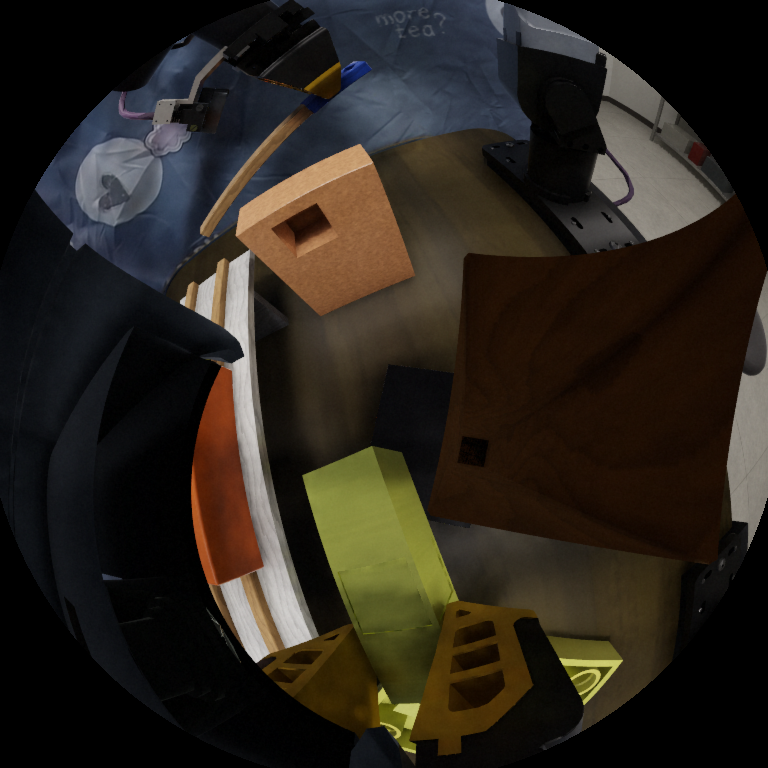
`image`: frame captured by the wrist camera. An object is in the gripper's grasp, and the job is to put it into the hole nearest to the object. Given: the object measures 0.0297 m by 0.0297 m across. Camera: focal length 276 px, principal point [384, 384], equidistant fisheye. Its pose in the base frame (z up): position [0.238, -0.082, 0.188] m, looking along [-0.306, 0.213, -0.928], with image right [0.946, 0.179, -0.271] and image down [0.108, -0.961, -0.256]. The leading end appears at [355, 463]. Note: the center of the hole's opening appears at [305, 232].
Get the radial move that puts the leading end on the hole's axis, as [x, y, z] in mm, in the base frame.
[0.0, 0.0, 0.2]

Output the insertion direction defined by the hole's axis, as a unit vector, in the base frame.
[-0.45, 0.89, 0.00]

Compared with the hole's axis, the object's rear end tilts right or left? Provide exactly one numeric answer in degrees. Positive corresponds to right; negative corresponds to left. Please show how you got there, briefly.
Leading end at [355, 463]
50 mm back along its center line: [398, 585]
If it were straight, that would be at [390, 583]
The difference has a component of 6.9 px right
At about 2.67 px/mm, that's 6.9 / 2.67 = 2.6 mm
Its rear end leans asin(2.6 / 50) = 3° that way, so its leading end points left
=> 3

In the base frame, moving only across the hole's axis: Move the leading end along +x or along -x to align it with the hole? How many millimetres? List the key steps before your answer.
Move right ≈ -0.1 mm, along [0.83, 0.42, -0.36]
Move to the far side ≈ -0.2 mm, along [-0.32, -0.16, -0.93]
x: -0.1 × 0.83 + -0.2 × -0.32 = 0.0 mm
=> 0.0 mm

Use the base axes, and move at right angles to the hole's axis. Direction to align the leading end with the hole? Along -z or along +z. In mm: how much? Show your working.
Move right ≈ -0.1 mm, along [0.83, 0.42, -0.36]
Move to the far side ≈ -0.2 mm, along [-0.32, -0.16, -0.93]
z: -0.1 × -0.36 + -0.2 × -0.93 = 0.2 mm
=> +z, 0.2 mm

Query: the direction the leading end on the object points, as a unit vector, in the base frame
[-0.53, 0.84, -0.09]

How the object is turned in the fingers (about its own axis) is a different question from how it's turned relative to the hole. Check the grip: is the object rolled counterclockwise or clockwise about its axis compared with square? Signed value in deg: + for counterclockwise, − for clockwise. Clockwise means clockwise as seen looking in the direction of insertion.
6

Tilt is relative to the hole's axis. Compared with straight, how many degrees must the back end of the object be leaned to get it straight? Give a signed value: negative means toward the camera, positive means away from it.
+7°
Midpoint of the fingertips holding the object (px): [406, 620]
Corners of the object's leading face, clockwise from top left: [302, 475], [372, 445], [401, 452], [343, 476]
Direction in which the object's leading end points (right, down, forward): [-0.33, -0.84, 0.42]
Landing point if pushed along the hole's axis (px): [306, 232]
